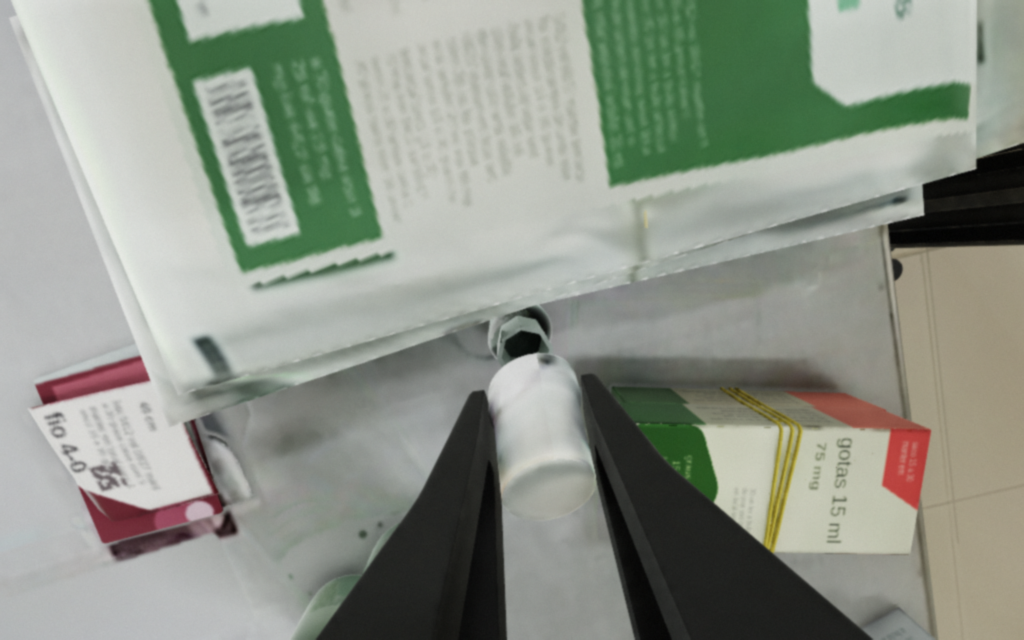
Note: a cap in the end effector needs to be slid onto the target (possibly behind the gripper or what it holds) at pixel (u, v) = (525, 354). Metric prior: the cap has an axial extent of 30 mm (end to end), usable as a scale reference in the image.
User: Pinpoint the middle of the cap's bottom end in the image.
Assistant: (531, 387)
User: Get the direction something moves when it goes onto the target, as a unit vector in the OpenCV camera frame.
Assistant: [-0.02, -0.14, 0.99]
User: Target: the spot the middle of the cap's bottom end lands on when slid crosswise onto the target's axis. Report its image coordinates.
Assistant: (530, 379)
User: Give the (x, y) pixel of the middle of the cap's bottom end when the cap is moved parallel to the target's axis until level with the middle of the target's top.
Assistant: (526, 360)
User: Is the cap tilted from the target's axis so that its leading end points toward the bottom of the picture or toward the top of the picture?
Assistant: Up
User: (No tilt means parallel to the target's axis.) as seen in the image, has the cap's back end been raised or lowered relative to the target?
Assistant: it's been lowered.
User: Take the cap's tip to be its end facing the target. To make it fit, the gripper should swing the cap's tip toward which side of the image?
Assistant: Right
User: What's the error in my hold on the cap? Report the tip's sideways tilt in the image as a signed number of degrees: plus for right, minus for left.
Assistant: -3°
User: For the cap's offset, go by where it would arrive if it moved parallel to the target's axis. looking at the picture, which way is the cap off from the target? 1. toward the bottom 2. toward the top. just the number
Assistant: 1
